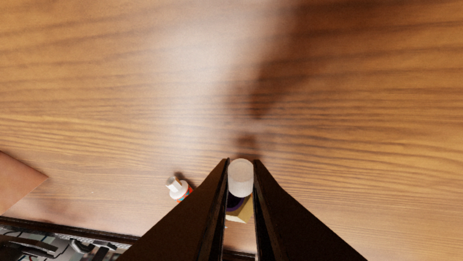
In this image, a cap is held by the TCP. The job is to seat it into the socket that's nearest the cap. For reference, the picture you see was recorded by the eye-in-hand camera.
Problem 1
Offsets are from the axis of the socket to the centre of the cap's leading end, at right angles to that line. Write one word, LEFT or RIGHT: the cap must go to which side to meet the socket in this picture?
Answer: LEFT
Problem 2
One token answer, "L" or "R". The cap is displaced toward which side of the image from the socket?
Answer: R
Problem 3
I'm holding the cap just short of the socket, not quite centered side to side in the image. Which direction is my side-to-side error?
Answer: Rightward.
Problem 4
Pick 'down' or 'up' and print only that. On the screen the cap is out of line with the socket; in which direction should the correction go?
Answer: down
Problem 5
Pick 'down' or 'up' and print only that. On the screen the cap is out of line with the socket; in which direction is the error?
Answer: up
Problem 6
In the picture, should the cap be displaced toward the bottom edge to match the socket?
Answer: Yes
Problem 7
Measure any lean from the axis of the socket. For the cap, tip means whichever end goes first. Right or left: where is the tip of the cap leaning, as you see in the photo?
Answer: left
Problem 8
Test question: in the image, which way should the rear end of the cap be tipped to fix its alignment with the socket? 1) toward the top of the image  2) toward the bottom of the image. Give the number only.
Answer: 2
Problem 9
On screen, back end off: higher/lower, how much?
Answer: Higher, 5°
